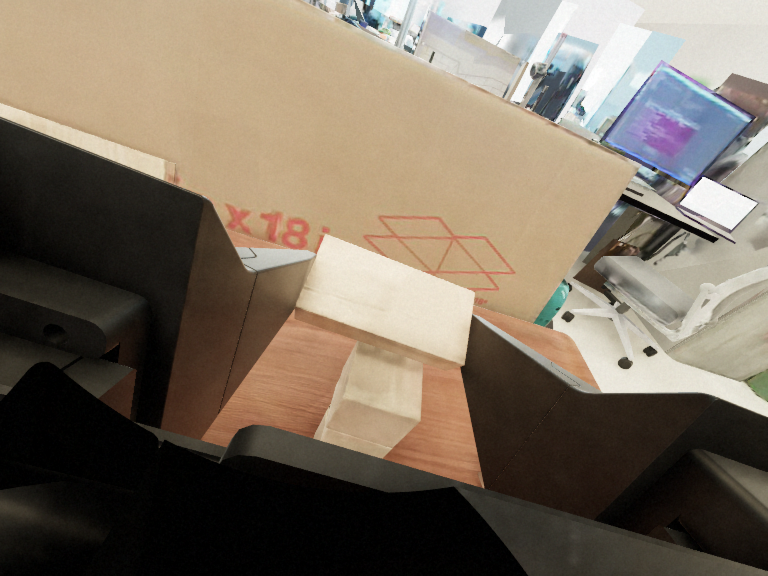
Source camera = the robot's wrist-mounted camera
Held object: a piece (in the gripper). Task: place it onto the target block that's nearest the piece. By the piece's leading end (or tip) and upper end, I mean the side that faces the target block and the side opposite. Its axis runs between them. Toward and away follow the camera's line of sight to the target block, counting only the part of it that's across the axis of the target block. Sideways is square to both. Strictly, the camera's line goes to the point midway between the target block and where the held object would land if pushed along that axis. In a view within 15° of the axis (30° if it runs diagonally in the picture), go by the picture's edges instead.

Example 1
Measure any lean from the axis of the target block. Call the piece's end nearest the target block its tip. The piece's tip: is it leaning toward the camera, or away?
away
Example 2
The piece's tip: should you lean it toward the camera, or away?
toward
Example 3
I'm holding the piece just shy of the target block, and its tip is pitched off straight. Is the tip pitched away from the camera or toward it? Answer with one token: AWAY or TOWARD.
AWAY
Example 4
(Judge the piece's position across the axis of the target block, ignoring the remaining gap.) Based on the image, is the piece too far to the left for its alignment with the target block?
Yes
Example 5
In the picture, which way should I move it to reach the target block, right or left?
right
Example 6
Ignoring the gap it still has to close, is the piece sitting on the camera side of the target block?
No
